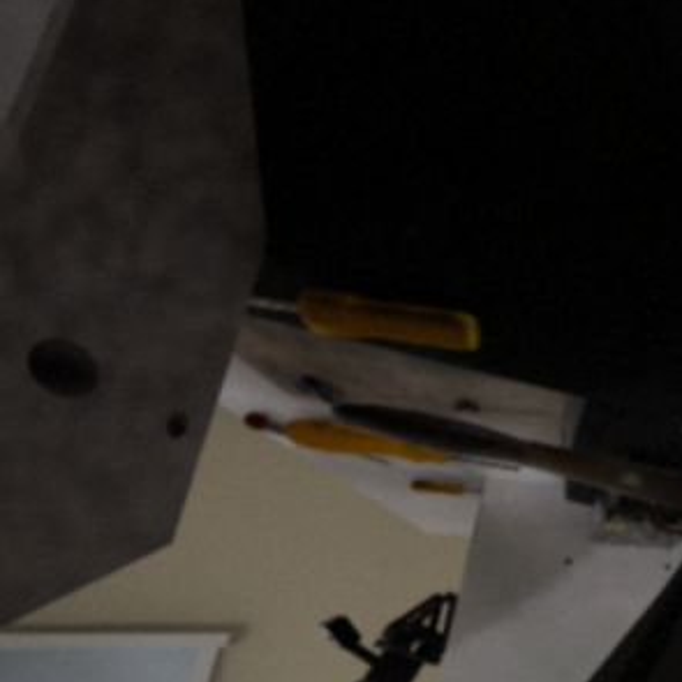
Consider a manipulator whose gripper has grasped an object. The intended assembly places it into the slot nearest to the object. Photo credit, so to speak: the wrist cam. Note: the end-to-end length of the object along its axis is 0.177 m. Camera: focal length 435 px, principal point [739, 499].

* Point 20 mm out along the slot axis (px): [298, 422]
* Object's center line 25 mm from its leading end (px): [499, 451]
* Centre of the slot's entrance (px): [68, 370]

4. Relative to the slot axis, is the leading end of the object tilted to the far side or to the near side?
Far side

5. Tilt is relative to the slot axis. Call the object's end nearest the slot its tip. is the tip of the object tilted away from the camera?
yes
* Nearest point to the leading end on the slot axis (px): [325, 429]
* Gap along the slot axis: 23.2 mm

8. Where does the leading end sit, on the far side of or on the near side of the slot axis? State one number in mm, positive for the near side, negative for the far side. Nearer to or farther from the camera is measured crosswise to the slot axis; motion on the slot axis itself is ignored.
-2.7

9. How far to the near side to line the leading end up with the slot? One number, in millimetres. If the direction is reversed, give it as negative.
2.7

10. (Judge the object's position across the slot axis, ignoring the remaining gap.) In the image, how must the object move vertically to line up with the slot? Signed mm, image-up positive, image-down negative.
-3.5 mm

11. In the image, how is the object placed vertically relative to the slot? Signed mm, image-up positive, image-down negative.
+3.5 mm
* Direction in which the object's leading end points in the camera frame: [-0.78, -0.22, -0.59]
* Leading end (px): [331, 408]
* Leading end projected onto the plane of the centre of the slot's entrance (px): [85, 345]
